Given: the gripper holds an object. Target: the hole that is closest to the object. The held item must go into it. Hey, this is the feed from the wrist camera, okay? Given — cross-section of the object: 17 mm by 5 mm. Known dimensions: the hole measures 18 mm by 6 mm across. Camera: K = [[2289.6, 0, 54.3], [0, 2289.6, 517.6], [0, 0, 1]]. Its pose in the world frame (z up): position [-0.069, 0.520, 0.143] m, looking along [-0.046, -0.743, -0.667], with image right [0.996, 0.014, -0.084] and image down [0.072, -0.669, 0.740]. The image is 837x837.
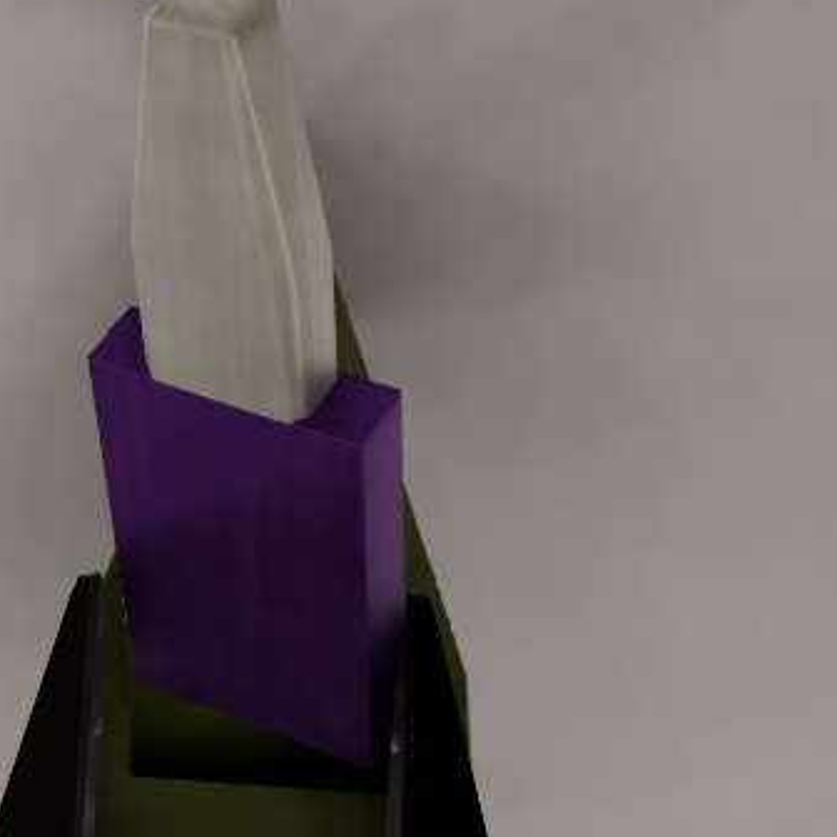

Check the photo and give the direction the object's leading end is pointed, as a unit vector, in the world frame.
[0.13, -0.99, 0.02]
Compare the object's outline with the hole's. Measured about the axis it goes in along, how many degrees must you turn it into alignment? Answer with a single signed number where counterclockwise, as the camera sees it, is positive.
+26.8 degrees
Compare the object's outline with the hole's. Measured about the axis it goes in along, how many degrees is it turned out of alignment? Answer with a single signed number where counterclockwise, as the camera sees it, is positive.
-26.8 degrees
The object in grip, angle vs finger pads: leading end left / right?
right
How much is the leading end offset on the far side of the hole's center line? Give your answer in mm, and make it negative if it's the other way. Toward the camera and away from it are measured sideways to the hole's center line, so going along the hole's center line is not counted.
-0.2
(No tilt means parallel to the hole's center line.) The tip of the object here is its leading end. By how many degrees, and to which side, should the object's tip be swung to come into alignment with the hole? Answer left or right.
7.2 degrees, left
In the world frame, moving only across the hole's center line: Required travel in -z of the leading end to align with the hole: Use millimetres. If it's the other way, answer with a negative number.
0.2
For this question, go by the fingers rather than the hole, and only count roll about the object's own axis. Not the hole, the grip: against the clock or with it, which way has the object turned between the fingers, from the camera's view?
with
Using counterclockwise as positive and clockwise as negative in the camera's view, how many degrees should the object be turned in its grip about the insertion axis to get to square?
+26.0°
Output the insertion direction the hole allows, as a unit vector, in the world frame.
[0.01, -1.00, 0.00]
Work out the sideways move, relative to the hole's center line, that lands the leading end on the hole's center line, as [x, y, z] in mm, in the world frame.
[0.4, 0.0, -0.2]
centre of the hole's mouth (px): [268, 748]
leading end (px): [267, 696]
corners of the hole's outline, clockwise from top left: [132, 702], [407, 721], [408, 796], [127, 776]
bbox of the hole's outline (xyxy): [127, 702, 408, 796]
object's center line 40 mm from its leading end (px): [226, 196]
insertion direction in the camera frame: [0.00, 0.67, 0.74]
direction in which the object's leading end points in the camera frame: [0.12, 0.69, 0.72]
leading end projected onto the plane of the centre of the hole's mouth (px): [261, 749]
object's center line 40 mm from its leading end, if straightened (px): [325, 206]
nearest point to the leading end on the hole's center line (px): [275, 695]
